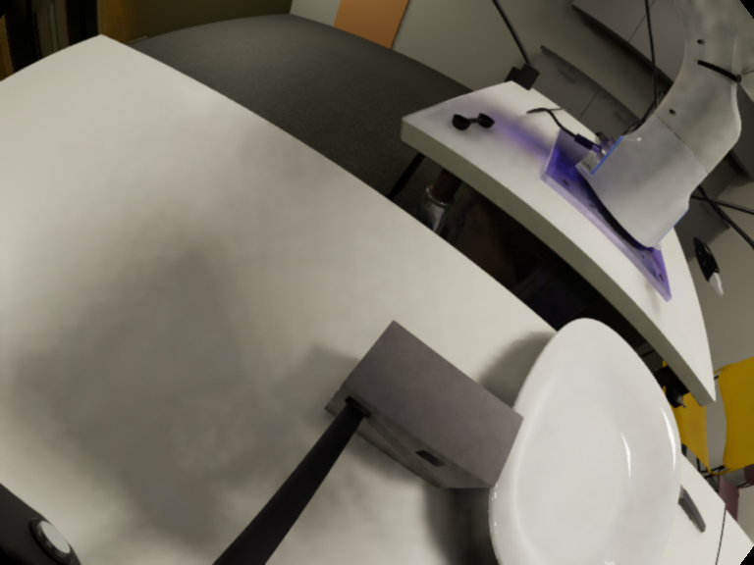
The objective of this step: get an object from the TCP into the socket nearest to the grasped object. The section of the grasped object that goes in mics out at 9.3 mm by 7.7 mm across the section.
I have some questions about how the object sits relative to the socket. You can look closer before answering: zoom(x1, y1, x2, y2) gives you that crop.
zoom(280, 390, 380, 490)
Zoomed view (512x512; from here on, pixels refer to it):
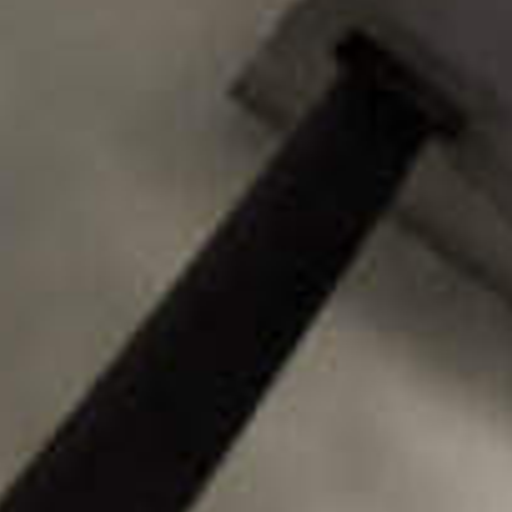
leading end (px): (379, 111)
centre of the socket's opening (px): (403, 88)
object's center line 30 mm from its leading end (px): (177, 393)
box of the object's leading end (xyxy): [317, 55, 444, 165]
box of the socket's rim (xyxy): [328, 25, 485, 146]
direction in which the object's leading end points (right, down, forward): [0.39, -0.35, 0.85]
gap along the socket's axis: 3 mm
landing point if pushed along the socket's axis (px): (403, 79)
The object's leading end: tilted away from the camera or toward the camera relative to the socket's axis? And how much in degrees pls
away, 21 degrees
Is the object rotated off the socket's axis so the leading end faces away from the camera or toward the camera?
away
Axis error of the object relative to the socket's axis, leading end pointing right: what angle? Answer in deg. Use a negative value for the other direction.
-2
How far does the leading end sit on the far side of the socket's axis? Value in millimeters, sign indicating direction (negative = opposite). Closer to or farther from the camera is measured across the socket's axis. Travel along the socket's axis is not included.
-2
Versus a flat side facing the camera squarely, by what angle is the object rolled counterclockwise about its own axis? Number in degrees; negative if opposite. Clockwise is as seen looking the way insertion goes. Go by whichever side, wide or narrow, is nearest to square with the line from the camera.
0
